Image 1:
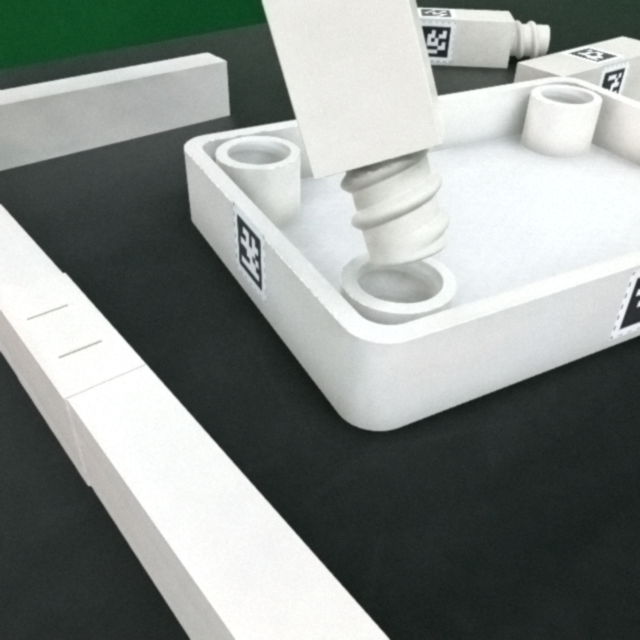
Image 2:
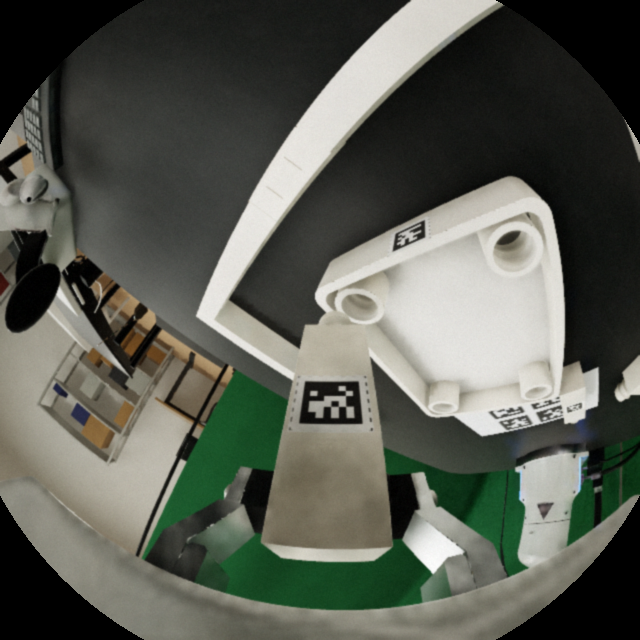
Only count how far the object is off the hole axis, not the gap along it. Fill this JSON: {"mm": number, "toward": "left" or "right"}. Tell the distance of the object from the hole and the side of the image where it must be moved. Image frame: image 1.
{"mm": 2, "toward": "left"}
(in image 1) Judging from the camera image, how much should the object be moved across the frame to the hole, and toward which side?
2 mm toward the left
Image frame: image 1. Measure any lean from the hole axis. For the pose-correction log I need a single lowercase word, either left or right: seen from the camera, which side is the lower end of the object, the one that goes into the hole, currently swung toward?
right
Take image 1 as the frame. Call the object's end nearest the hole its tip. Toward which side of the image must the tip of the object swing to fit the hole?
Left
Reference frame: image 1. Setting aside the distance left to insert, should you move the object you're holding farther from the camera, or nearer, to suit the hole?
Farther
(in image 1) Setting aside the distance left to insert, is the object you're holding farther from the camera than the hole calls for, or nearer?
Nearer
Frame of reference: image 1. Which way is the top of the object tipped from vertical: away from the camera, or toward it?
away
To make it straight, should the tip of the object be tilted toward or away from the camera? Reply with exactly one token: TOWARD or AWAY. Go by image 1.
AWAY
